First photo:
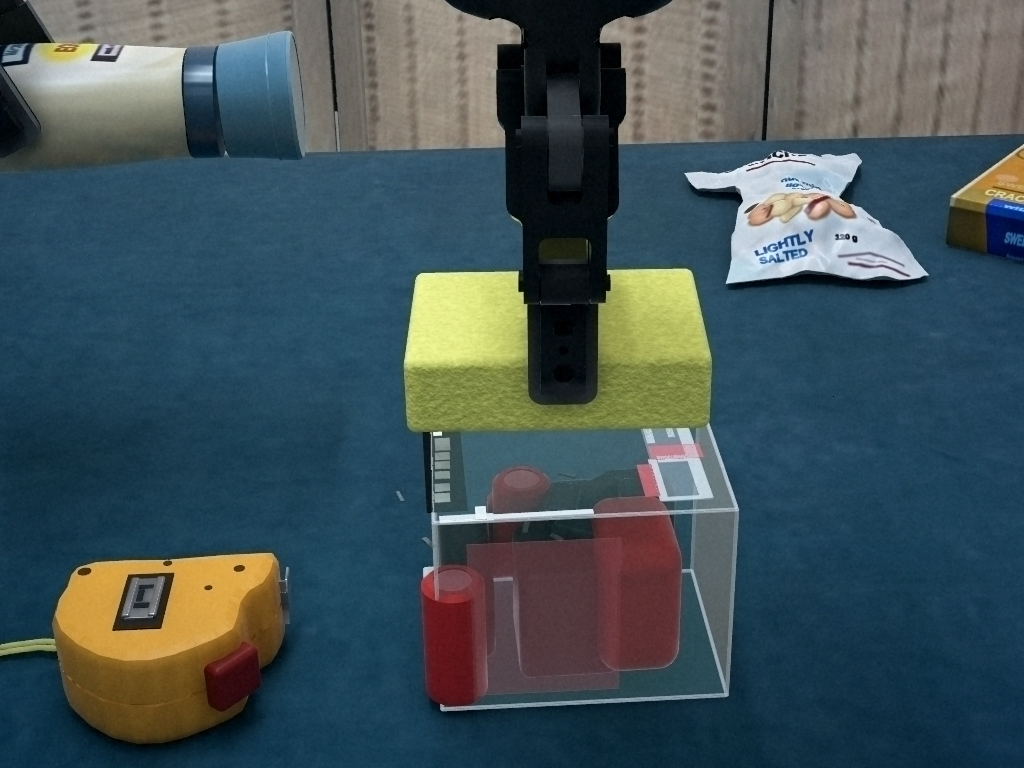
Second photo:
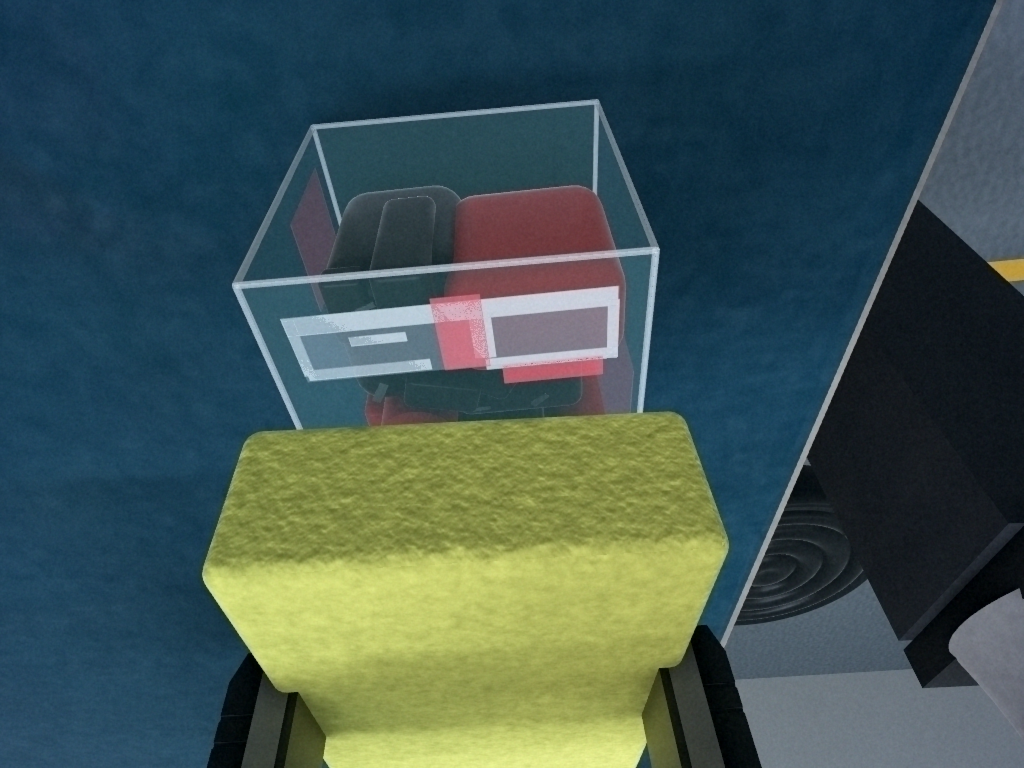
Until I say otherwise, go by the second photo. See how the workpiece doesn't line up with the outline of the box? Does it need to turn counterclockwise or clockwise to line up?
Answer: counterclockwise
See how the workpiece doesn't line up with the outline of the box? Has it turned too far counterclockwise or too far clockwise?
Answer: clockwise
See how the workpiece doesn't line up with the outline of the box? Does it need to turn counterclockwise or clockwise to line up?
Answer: counterclockwise
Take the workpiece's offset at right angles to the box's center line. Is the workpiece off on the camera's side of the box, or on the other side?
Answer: the other side
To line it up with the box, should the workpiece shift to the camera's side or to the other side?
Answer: the camera's side
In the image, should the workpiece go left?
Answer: Yes
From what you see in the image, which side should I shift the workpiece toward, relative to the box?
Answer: The left
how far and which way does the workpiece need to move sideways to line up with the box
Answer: 1.0 mm left
